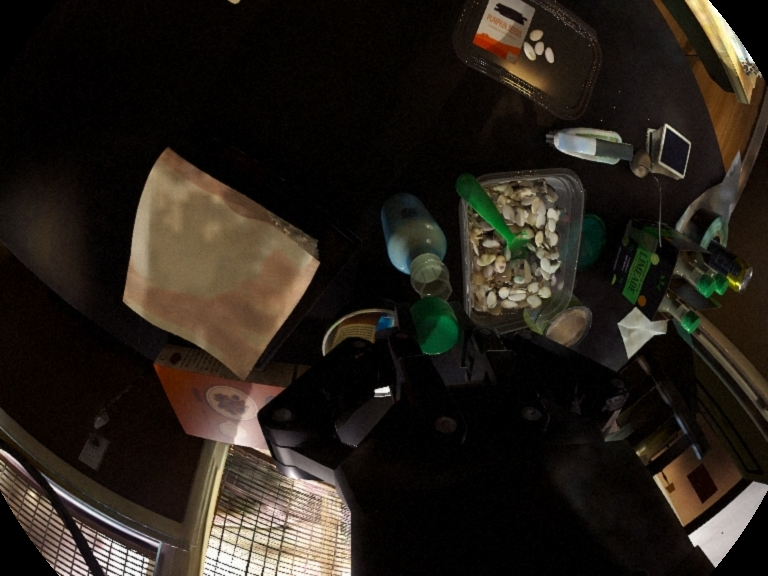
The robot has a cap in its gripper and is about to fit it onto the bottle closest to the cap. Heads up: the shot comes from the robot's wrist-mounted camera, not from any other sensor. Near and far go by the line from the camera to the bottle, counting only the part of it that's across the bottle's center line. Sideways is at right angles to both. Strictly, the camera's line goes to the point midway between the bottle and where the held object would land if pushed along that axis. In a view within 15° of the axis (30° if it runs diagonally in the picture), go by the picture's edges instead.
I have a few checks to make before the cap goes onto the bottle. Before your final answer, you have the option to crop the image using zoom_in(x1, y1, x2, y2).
zoom_in(360, 250, 470, 360)
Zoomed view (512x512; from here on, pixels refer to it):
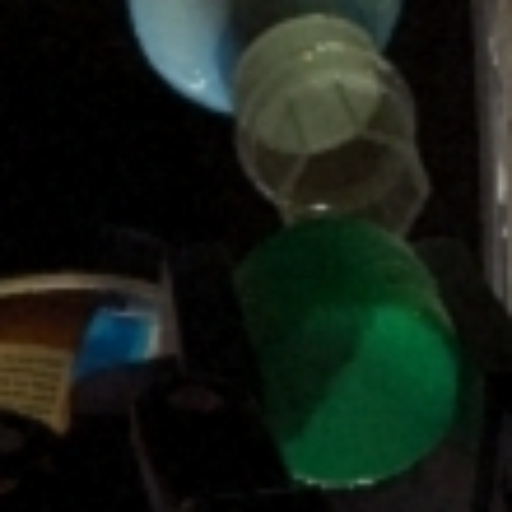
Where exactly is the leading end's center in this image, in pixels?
(325, 311)
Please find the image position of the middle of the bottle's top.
(354, 196)
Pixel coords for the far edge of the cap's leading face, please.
(356, 392)
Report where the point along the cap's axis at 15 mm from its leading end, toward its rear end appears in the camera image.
(348, 380)
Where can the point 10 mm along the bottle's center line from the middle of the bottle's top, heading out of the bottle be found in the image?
(371, 238)
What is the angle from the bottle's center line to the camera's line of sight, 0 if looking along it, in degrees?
34.9°
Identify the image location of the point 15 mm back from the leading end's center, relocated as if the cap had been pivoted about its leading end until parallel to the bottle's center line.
(351, 392)
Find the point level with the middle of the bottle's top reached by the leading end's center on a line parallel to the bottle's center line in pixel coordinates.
(293, 213)
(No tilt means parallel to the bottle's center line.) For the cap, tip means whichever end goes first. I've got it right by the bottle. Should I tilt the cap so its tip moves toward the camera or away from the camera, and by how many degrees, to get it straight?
Tip toward the camera, 7.0°
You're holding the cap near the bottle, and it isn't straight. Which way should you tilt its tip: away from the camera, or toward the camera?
toward
